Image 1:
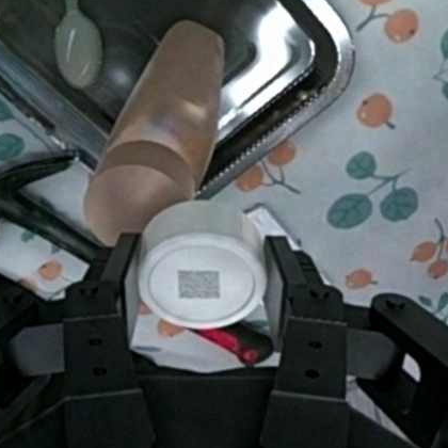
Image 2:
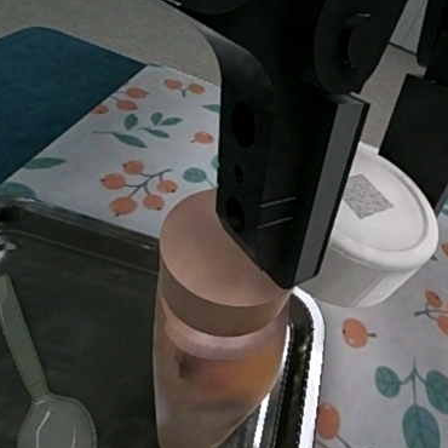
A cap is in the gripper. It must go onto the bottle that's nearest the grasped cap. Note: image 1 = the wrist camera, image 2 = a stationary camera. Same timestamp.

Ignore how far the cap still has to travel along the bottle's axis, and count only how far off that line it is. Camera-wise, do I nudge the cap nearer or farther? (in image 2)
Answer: nearer

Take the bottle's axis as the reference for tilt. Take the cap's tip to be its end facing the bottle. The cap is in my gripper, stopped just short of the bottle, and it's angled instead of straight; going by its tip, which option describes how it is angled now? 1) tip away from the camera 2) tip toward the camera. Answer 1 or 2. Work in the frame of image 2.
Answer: 2

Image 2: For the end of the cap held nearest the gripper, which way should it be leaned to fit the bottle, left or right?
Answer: left

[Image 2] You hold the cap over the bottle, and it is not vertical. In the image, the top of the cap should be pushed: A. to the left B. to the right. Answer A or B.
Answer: A

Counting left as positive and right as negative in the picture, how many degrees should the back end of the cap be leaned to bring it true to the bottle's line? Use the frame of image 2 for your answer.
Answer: 2.7°

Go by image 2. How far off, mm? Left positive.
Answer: -22.4 mm

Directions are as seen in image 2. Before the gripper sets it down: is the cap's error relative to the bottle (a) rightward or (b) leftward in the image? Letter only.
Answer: a

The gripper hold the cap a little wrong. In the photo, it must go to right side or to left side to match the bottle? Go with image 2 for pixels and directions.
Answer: Left side
